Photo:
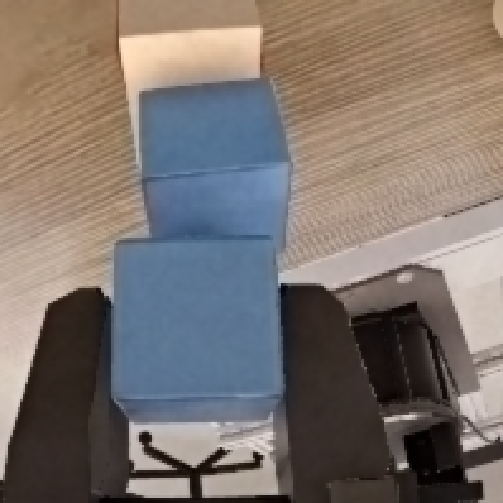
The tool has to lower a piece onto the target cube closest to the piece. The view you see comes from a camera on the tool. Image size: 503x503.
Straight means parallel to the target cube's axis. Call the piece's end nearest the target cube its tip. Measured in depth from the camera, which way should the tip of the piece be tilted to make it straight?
Away from the camera
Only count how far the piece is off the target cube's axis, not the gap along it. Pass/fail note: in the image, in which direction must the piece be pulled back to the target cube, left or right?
Right
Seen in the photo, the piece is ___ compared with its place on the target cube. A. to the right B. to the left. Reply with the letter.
B
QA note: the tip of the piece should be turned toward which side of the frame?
Left
